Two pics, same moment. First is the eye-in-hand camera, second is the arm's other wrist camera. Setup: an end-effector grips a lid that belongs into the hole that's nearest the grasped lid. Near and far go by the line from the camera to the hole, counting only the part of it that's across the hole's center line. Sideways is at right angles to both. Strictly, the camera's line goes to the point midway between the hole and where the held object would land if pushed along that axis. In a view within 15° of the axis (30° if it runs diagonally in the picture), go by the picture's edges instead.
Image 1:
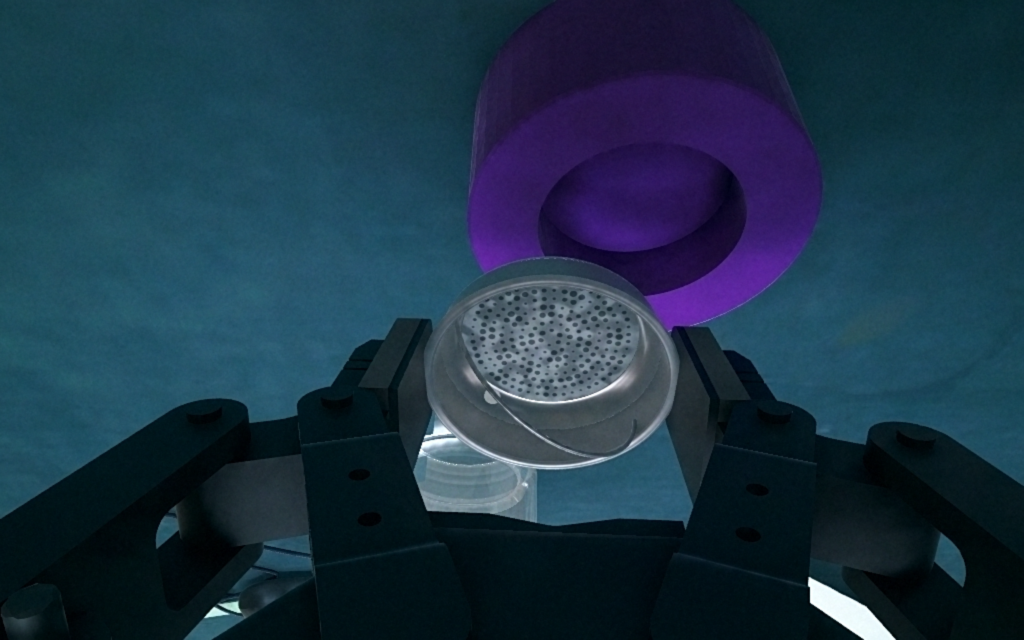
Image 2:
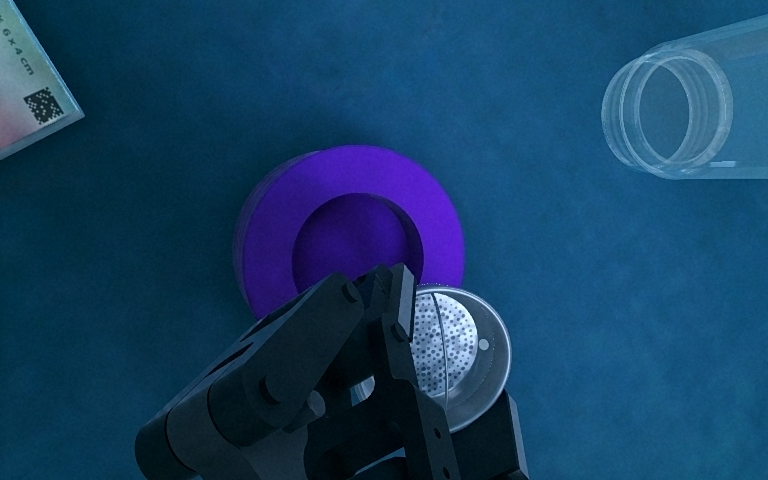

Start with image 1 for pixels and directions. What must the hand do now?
Tilt the lid's tail end 12 degrees away from the camera, pivoting on its leading end. Move the lid 23 mm right and 11 mm away from the camera. Then slide it straight in.
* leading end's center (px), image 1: x=550, y=336
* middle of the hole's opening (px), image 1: x=640, y=227
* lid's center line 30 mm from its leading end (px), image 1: x=549, y=438
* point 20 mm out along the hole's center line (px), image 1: x=648, y=283
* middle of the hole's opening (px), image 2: x=359, y=261
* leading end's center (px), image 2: x=423, y=345
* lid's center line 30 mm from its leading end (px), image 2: x=446, y=386
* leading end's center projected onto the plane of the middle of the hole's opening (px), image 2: x=383, y=319
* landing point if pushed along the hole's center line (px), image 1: x=546, y=204
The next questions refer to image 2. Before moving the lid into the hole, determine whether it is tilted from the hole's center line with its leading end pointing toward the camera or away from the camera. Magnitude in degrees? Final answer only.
away, 2 degrees
